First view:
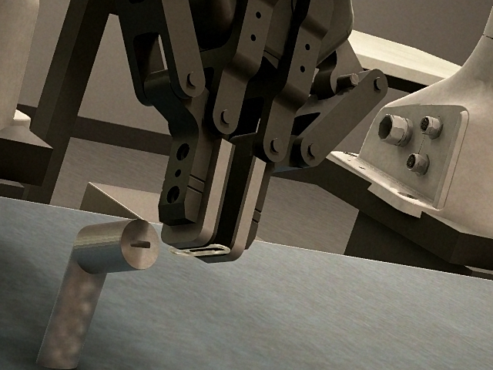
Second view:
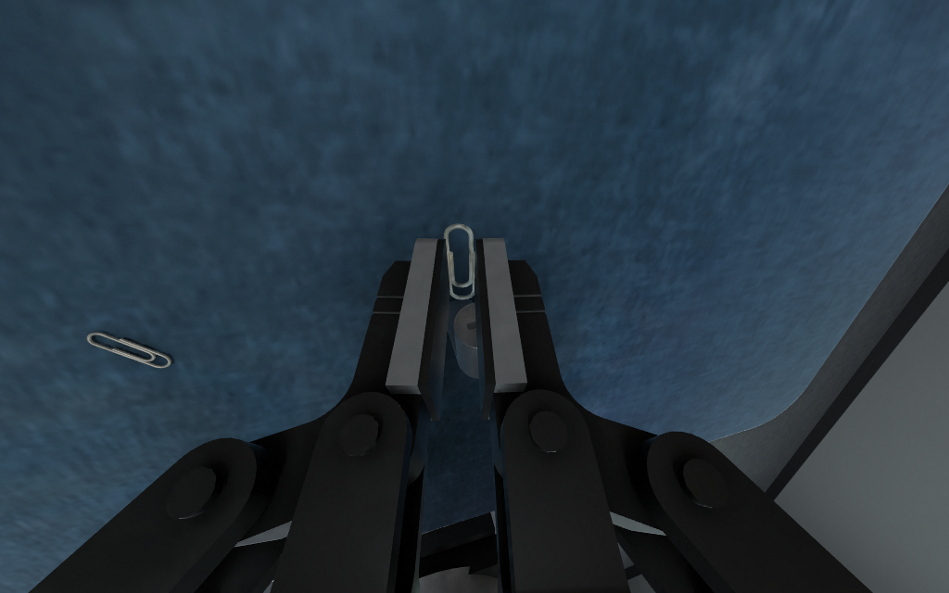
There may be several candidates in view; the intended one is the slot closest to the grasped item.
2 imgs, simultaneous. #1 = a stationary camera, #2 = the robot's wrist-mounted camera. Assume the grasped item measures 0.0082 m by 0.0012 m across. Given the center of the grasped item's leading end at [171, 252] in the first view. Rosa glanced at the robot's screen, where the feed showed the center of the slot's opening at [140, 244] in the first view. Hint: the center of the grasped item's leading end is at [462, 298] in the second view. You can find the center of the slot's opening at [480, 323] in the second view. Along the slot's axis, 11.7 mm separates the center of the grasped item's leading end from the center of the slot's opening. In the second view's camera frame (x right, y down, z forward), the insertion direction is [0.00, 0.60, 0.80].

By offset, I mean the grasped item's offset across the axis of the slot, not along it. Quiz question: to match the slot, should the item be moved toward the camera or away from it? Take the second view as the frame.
Toward it
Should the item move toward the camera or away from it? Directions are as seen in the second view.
toward
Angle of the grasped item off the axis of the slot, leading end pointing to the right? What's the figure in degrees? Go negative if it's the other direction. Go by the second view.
-0.7
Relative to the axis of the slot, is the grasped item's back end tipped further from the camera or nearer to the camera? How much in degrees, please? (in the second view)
0.8 deg further
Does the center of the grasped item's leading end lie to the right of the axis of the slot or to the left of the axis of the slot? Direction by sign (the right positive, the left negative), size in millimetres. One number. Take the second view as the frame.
-5.7
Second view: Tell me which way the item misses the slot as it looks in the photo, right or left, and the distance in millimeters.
Left, 5.7 millimeters
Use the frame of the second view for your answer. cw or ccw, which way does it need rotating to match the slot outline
ccw
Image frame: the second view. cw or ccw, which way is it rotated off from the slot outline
cw
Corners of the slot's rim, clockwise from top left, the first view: [130, 239], [150, 241], [150, 248], [130, 246]
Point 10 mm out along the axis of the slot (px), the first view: [158, 242]
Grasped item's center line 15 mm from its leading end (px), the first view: [199, 250]
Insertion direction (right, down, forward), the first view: [-0.70, 0.10, 0.71]
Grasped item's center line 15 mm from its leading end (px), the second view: [461, 265]
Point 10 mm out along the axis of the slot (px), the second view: [481, 307]
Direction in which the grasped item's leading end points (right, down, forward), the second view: [-0.01, 0.61, 0.79]
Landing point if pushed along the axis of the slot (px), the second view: [463, 318]
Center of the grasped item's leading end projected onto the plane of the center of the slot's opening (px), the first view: [150, 254]
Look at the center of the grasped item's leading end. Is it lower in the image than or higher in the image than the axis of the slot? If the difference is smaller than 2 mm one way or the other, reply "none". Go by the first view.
Lower
